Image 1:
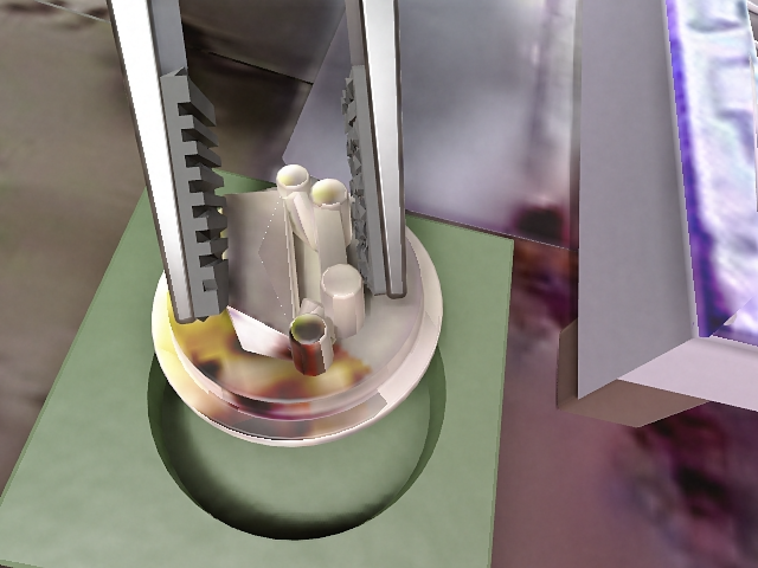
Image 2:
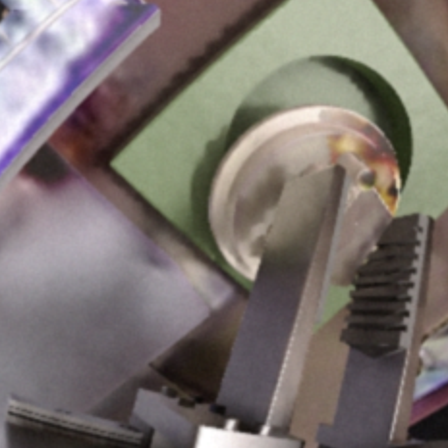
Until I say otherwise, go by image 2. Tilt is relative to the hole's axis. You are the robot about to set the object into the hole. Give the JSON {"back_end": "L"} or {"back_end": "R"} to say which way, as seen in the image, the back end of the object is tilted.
{"back_end": "R"}
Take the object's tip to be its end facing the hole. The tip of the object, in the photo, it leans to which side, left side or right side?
left
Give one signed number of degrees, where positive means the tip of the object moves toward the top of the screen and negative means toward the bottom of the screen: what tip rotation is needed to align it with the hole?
-7.7
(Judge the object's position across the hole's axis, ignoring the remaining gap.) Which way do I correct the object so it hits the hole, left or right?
right
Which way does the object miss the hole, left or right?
left
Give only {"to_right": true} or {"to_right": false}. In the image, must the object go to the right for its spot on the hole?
{"to_right": true}
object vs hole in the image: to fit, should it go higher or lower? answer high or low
high
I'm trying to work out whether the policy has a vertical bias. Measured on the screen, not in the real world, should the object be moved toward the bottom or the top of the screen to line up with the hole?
Top
